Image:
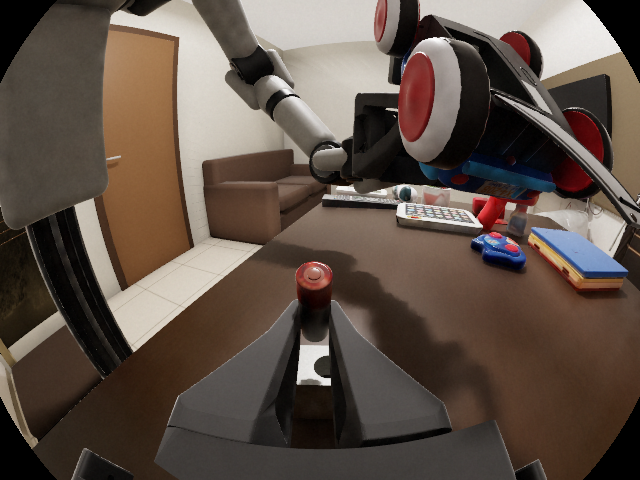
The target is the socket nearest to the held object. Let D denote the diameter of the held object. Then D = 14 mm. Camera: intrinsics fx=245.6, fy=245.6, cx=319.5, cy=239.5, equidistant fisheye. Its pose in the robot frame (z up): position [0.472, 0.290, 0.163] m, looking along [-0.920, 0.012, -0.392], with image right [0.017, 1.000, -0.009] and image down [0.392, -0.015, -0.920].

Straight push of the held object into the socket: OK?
Not yet. Tilt the held object's top 21 degrees further from the camera, pivoting on its leading end. Shift the held object 7.7 mm to the right and 3.0 mm nearer to the camera. Then push it straight in.

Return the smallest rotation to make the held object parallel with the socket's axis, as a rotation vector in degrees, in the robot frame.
[1, -21, 0]

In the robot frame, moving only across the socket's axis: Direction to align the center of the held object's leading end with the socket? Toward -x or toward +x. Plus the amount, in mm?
+x, 3.1 mm

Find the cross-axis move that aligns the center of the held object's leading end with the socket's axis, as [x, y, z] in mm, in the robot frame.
[3.1, 7.6, 0.0]

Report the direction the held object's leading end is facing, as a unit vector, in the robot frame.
[-0.36, -0.01, -0.93]
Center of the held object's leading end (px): (315, 330)
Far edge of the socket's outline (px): (328, 355)
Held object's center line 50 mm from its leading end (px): (314, 273)
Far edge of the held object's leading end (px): (315, 319)
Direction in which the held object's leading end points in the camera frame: [-0.01, 0.72, 0.69]
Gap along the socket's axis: 27.9 mm
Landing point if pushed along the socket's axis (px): (316, 362)
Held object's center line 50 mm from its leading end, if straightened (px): (312, 245)
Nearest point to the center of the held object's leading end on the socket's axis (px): (329, 334)
